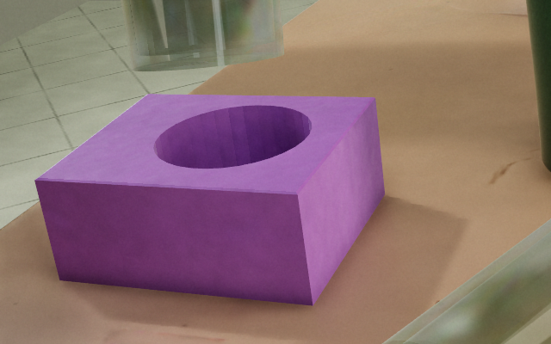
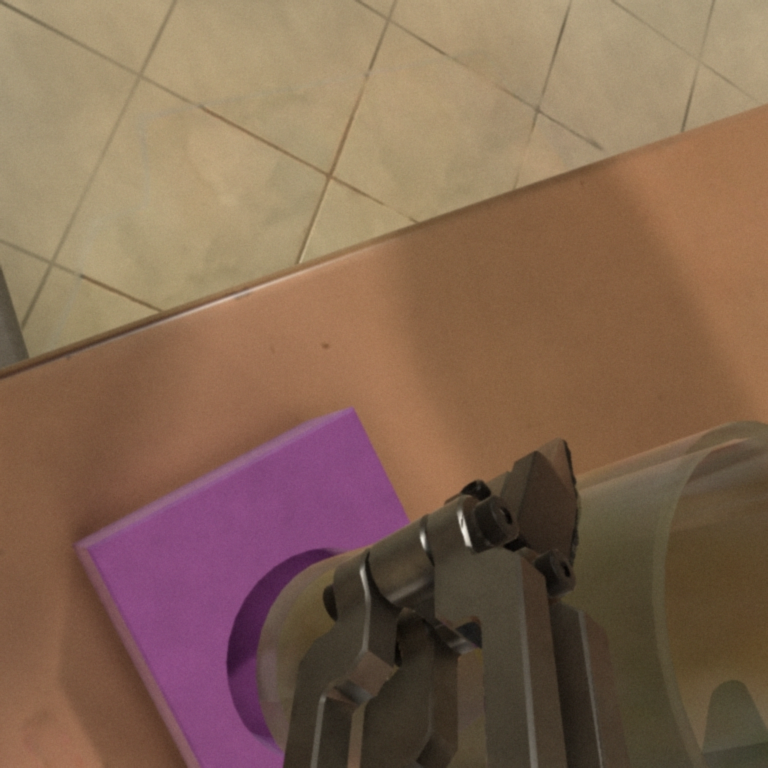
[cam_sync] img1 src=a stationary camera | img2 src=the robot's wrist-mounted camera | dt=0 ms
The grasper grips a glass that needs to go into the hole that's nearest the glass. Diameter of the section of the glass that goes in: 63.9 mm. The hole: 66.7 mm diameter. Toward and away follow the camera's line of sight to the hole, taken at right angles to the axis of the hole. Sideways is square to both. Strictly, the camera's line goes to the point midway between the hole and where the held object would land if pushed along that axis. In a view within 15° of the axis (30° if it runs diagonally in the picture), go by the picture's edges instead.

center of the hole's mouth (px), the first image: (232, 134)
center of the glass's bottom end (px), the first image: (208, 61)
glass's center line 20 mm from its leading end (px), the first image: (202, 11)
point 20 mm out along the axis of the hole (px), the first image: (225, 90)
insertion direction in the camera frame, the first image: [0.13, 0.90, 0.41]
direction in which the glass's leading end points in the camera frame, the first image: [0.10, 0.98, 0.18]
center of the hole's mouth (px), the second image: (329, 653)
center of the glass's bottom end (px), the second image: (355, 666)
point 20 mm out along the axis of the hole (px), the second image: (353, 662)
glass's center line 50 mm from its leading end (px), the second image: (467, 658)
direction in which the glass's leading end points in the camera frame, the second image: [-0.56, 0.29, 0.78]
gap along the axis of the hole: 33.9 mm
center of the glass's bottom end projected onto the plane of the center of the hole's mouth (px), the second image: (314, 650)
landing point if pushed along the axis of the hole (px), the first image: (221, 138)

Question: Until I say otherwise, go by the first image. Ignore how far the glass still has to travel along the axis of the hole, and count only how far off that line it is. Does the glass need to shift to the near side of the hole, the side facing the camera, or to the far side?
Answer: far

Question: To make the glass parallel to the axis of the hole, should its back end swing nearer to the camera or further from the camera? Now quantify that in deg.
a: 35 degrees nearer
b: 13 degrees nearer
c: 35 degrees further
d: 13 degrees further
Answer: b

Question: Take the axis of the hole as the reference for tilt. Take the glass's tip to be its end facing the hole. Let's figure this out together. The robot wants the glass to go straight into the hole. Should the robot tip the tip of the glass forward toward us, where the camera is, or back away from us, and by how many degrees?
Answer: Back away from us, 13 degrees.

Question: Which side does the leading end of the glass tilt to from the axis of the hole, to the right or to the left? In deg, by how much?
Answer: left, 3 degrees

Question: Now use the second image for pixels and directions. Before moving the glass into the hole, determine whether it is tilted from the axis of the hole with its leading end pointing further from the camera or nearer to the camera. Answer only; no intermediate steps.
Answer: nearer

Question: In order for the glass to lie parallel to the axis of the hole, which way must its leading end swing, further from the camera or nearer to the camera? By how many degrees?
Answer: further, 6 degrees
